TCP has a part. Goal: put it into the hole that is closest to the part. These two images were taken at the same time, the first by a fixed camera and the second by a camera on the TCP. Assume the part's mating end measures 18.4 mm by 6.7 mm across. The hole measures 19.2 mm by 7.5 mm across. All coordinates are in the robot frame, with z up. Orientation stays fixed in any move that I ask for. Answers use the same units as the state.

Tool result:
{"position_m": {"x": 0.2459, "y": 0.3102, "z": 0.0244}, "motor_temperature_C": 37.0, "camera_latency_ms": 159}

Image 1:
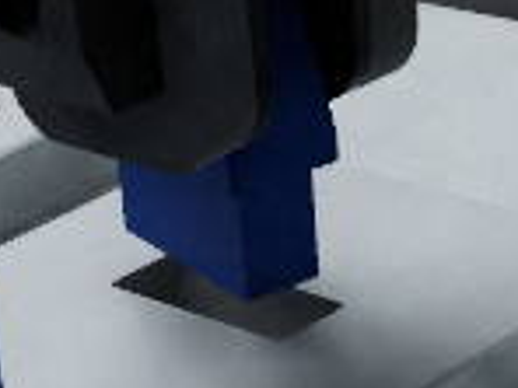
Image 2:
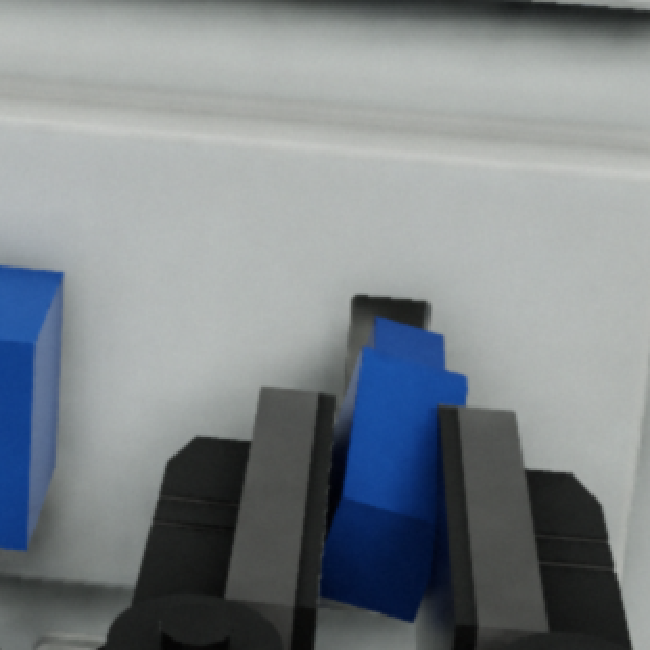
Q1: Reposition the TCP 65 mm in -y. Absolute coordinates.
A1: {"x": 0.2459, "y": 0.2452, "z": 0.0244}
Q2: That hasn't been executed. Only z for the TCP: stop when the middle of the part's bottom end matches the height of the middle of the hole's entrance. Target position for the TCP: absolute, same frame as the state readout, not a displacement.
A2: {"x": 0.2459, "y": 0.3102, "z": 0.0207}
